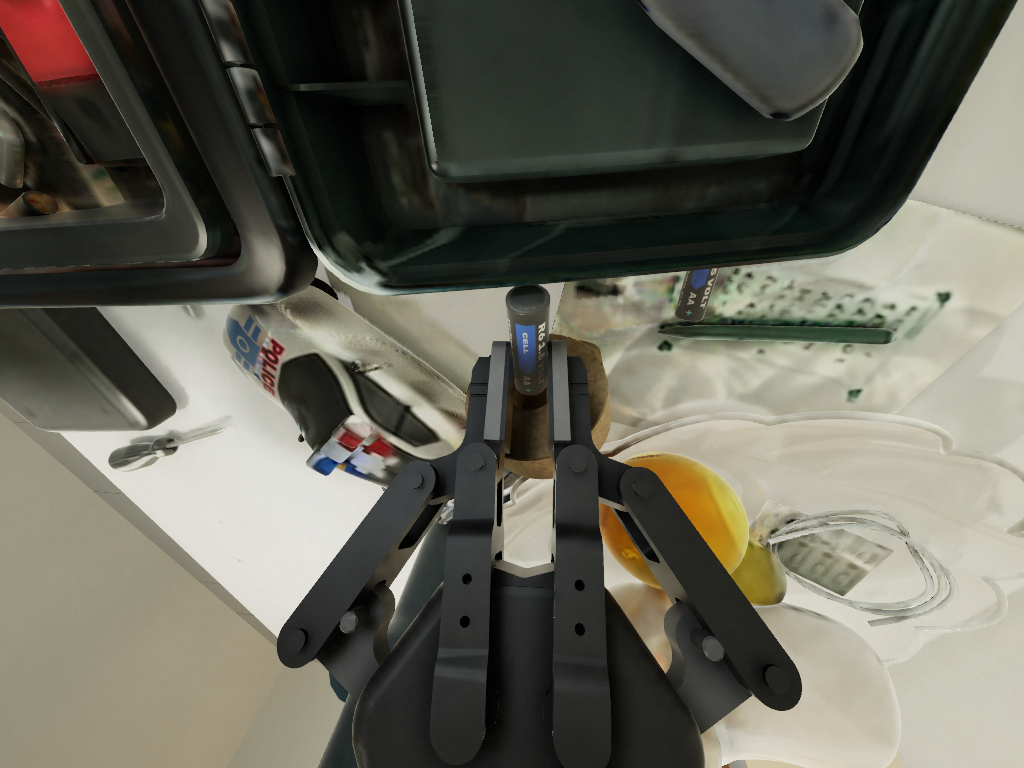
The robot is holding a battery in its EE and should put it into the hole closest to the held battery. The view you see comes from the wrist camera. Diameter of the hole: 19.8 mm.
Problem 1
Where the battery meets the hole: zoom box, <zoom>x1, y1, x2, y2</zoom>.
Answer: <zoom>410, 280, 580, 450</zoom>
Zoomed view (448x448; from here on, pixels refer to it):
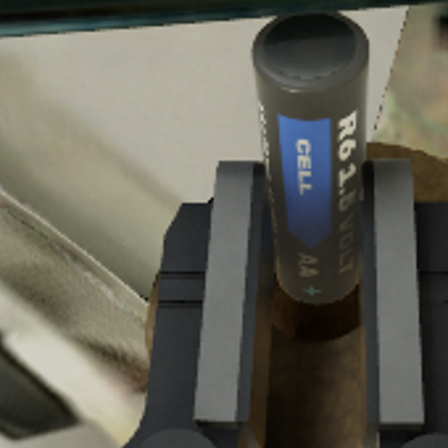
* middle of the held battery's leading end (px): (318, 272)
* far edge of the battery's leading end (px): (303, 240)
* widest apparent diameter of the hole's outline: 120 px
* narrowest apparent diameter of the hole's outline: 99 px
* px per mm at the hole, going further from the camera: 5.0
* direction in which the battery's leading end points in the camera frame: [0.07, 0.54, 0.84]
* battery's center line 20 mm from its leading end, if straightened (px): (284, 201)
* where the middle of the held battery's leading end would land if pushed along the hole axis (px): (320, 277)
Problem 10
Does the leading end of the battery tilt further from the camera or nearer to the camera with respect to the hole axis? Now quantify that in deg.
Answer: 5° further
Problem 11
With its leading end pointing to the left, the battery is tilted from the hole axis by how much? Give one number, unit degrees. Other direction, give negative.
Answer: +12
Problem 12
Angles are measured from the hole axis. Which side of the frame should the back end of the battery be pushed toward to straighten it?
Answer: Left
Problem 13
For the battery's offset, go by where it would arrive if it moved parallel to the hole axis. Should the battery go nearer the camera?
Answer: Yes
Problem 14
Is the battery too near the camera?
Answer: No
